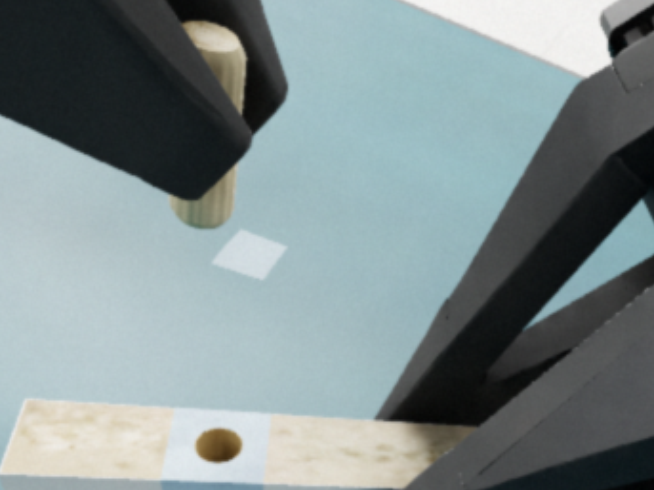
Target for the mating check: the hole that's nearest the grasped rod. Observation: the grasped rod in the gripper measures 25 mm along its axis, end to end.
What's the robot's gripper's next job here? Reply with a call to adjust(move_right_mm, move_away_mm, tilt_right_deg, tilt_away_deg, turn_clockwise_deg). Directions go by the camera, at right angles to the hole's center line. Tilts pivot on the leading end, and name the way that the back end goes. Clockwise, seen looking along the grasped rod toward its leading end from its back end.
adjust(1.6, -1.9, -3, 2, 0)
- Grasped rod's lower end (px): (201, 214)
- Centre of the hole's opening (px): (218, 445)
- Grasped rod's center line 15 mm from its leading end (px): (205, 114)
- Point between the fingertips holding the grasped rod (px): (235, 72)
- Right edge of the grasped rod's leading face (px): (232, 217)
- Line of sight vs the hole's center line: 38 degrees
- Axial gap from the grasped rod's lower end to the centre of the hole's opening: 48.6 mm
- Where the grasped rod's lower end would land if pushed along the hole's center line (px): (209, 437)
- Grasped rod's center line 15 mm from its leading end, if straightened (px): (197, 111)
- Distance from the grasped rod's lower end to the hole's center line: 2.5 mm
